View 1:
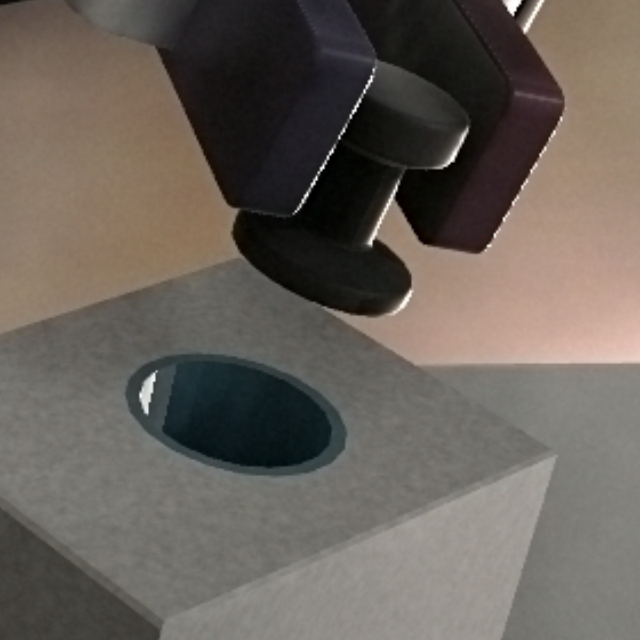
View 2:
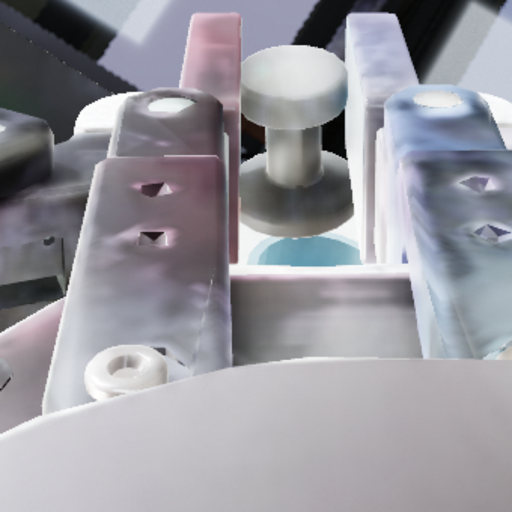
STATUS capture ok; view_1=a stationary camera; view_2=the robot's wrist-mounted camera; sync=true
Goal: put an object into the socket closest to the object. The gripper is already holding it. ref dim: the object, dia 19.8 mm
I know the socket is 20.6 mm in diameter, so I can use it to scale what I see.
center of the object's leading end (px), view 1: (315, 269)
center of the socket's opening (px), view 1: (235, 412)
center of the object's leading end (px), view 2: (295, 200)
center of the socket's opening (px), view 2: (321, 276)
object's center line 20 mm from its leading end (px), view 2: (291, 82)
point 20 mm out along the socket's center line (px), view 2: (346, 169)
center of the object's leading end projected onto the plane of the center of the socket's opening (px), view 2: (277, 285)
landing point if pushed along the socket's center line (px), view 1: (284, 394)

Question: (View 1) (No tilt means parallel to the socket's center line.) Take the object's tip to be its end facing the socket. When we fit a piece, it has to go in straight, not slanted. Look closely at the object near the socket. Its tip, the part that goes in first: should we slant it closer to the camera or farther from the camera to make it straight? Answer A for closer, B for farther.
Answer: B

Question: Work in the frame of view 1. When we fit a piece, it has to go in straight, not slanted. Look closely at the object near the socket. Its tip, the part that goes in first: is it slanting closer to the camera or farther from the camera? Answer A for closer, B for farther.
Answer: A

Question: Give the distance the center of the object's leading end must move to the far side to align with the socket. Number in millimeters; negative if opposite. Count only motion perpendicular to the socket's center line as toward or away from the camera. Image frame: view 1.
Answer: -6.4

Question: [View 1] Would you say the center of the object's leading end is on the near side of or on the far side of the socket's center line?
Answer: far side

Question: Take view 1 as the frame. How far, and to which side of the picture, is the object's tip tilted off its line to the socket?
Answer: 10° to the left

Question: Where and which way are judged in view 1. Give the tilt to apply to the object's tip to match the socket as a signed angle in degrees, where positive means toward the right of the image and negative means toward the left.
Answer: +10°
